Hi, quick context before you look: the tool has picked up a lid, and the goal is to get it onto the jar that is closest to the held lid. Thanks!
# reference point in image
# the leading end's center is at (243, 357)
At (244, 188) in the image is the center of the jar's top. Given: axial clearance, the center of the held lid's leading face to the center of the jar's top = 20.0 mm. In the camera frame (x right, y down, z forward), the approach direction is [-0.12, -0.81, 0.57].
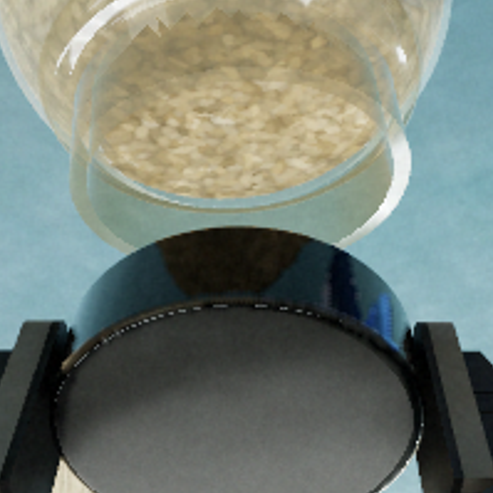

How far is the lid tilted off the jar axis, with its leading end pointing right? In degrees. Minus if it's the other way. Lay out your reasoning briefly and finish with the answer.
Leading end at (243, 357)
10 mm back along its center line: (241, 397)
If it were straight, that would be at (247, 405)
The difference has a component of 4.4 px left
At about 5.37 px/mm, that's 4.4 / 5.37 = 0.8 mm
Its tail end leans asin(0.8 / 10) = 5° that way, so its leading end points right
=> 5
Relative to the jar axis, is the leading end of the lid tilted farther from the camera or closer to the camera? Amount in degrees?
farther, 18°
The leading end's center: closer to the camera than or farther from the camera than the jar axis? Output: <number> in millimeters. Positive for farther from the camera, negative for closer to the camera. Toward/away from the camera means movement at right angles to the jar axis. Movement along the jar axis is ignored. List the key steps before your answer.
Leading end at (243, 357), jar at (244, 188)
Gap along the axis ≈ 20.0 mm
Pushed straight on, it lands at (236, 269)
Its miss has a component of 79.7 px farther from the camera
Scale that way ≈ 2.84 px/mm
Offset = 79.7 / 2.84 = 28.1 mm
=> 28.1
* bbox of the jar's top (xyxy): [71, 68, 410, 275]
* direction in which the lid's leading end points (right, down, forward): [-0.04, -0.60, 0.80]
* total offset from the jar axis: 28.2 mm
